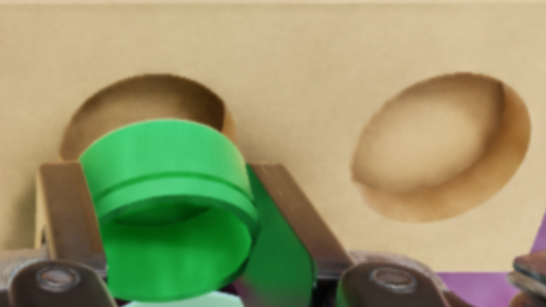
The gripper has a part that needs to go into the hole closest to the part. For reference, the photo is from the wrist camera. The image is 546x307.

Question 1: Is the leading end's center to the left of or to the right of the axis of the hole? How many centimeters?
0.02 cm right
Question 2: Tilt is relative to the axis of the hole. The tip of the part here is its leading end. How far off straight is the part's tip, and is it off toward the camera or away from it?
16°, toward the camera
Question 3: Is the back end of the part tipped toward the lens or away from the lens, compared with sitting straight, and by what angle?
Away from the lens, 16°
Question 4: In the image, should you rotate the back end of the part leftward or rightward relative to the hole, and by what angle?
Rightward, 6°
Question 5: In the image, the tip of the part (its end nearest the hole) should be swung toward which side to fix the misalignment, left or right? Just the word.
left
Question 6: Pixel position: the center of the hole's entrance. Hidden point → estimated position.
(147, 153)
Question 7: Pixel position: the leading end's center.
(154, 171)
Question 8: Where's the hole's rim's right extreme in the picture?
(235, 126)
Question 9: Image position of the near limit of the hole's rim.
(125, 78)
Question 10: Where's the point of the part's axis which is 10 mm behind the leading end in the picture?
(162, 219)
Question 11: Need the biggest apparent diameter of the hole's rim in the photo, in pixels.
181
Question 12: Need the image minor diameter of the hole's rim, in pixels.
148
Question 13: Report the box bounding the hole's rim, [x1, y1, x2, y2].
[59, 74, 237, 225]
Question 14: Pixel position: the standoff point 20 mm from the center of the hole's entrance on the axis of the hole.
(168, 221)
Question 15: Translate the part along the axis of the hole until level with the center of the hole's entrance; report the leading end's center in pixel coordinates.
(148, 153)
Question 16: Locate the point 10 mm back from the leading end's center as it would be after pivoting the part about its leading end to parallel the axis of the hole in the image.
(165, 206)
